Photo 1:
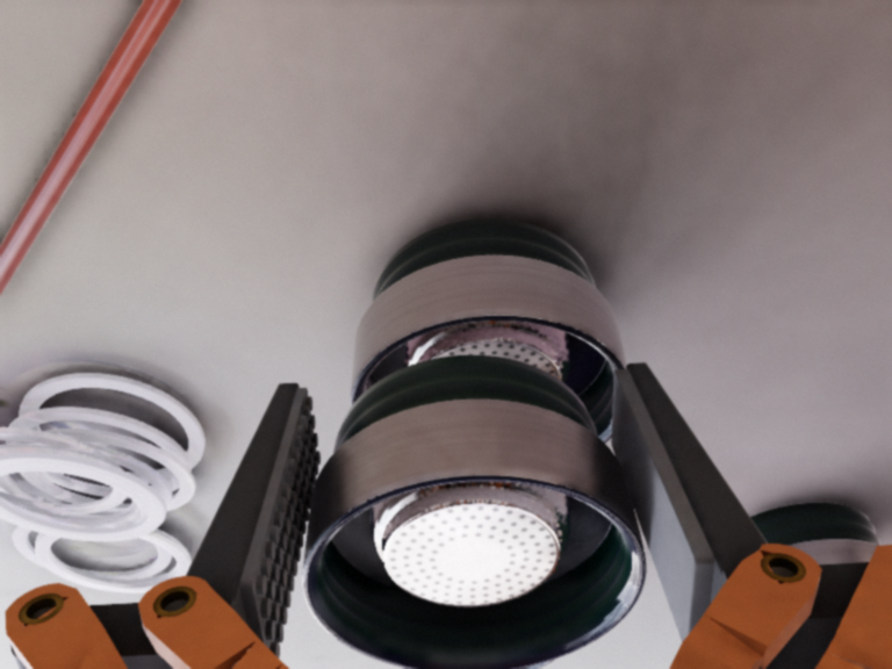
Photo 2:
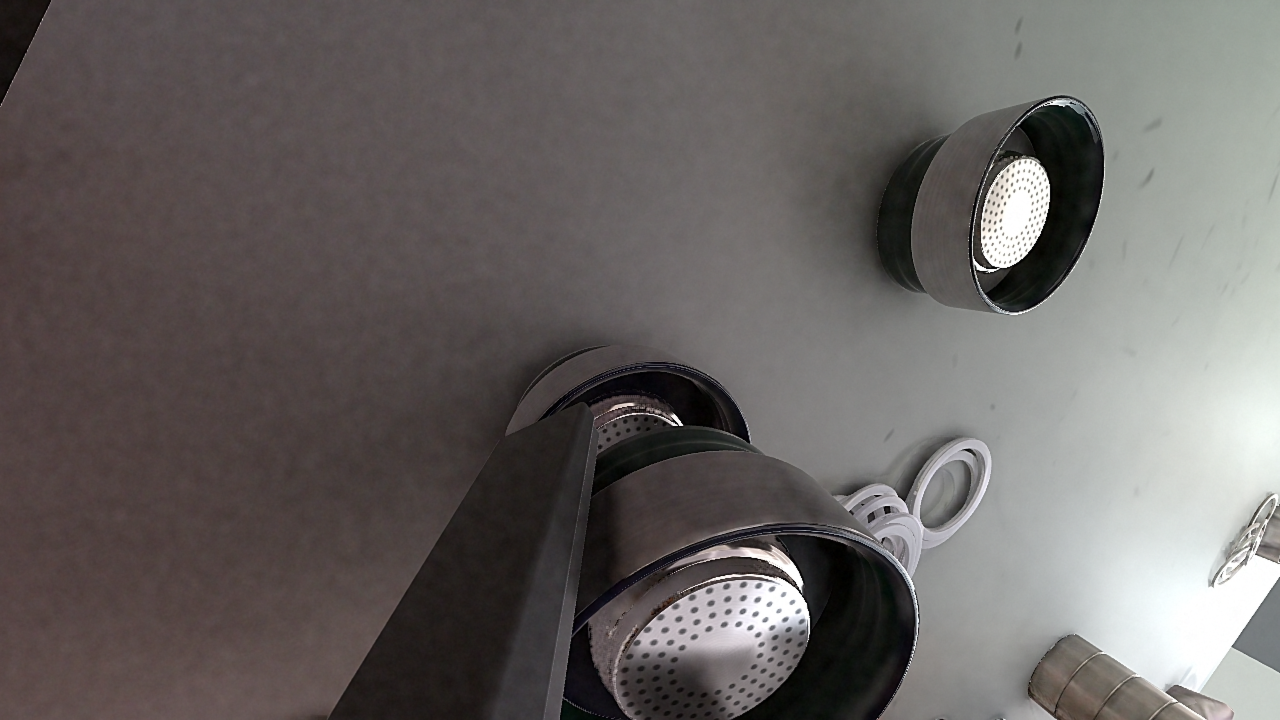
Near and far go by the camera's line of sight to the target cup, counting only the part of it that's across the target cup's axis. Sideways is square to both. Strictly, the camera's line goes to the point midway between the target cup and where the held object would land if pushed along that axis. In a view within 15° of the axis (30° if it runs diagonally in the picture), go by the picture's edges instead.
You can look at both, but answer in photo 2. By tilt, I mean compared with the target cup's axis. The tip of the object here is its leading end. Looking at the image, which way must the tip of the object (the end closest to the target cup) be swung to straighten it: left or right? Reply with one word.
left
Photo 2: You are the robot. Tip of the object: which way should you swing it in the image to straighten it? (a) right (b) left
b
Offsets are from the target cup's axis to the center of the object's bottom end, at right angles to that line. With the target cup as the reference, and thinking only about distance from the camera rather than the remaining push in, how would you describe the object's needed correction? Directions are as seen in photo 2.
Closer to the camera
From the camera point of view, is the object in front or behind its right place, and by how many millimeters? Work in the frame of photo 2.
Behind, 6.4 mm
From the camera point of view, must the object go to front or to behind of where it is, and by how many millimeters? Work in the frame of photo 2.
To front, 6.4 mm
